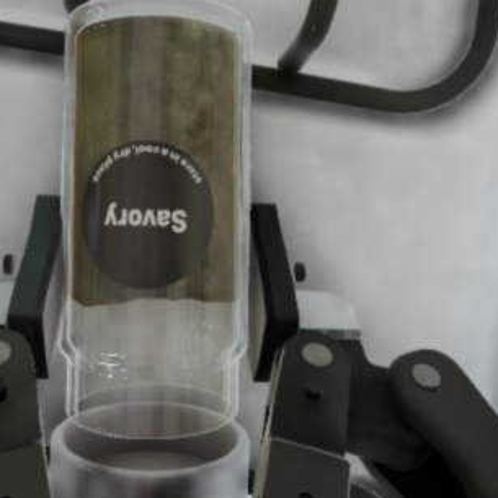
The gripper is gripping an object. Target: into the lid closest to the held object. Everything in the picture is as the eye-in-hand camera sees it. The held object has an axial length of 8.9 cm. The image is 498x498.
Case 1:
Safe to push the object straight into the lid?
Yes. It's lined up and straight, so push it straight in.
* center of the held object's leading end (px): [152, 407]
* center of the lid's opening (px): [151, 431]
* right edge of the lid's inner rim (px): [237, 433]
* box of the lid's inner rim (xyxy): [62, 403, 237, 469]
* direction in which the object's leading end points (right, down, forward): [-0.01, 1.00, -0.04]
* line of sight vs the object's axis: 72.0°
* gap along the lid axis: 5.5 mm
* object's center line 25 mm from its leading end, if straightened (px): [156, 297]
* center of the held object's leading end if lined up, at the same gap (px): [152, 407]
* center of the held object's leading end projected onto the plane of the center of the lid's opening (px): [152, 432]
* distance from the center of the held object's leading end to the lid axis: 0.2 mm
